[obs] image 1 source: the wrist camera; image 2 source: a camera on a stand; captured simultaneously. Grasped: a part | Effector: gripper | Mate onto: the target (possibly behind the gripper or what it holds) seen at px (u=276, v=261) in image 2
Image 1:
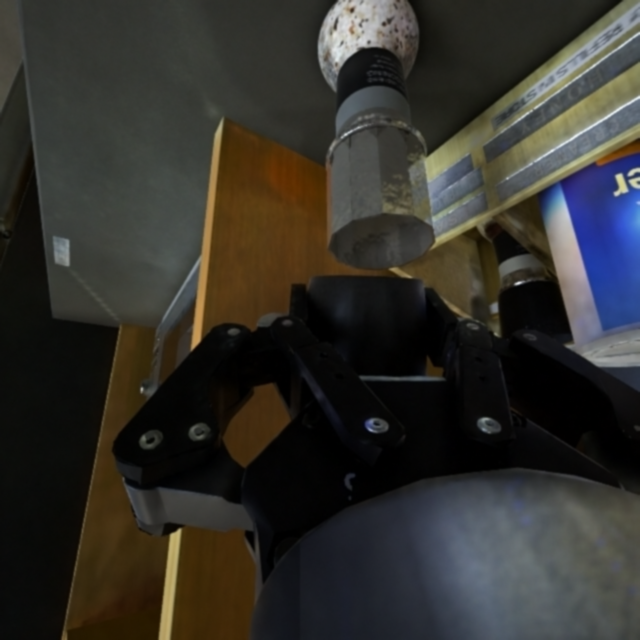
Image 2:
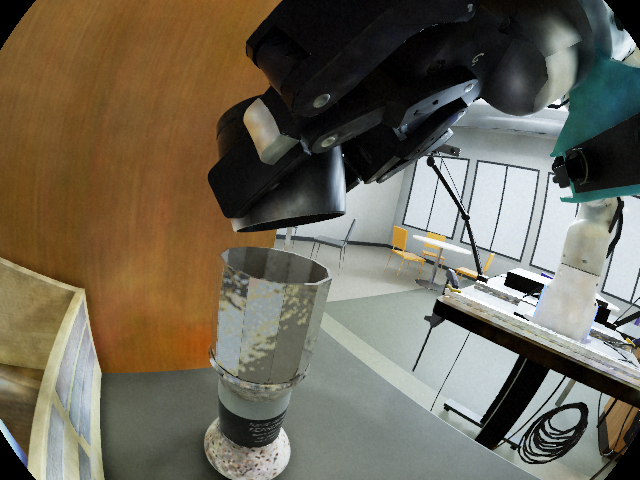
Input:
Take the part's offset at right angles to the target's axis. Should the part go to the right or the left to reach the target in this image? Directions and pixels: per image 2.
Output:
The left

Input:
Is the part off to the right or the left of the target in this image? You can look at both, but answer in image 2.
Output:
The right

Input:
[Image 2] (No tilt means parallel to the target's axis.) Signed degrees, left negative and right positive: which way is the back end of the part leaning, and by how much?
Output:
-21°

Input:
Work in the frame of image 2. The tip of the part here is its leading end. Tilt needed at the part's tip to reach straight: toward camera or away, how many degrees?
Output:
Away, 13°

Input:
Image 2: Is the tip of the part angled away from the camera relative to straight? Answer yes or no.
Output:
no

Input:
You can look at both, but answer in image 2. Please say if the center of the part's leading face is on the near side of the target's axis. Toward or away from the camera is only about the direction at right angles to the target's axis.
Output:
no

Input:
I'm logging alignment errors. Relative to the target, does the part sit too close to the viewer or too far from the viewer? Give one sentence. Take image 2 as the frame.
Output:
It sits too far from the viewer.
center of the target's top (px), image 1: [380, 246]
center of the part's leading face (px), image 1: [365, 278]
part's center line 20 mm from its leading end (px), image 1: [363, 321]
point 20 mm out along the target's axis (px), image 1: [384, 284]
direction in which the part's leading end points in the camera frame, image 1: [0.03, -1.00, -0.08]
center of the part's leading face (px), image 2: [290, 223]
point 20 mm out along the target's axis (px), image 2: [284, 216]
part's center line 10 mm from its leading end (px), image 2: [287, 202]
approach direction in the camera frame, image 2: [-0.21, 0.96, 0.17]
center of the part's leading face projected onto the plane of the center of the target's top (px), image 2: [283, 258]
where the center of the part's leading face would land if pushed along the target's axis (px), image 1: [363, 246]

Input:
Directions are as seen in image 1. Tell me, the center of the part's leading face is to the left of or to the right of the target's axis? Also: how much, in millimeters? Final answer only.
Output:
8.1 mm left

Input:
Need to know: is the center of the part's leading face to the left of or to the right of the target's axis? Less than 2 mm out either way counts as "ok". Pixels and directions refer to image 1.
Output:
left
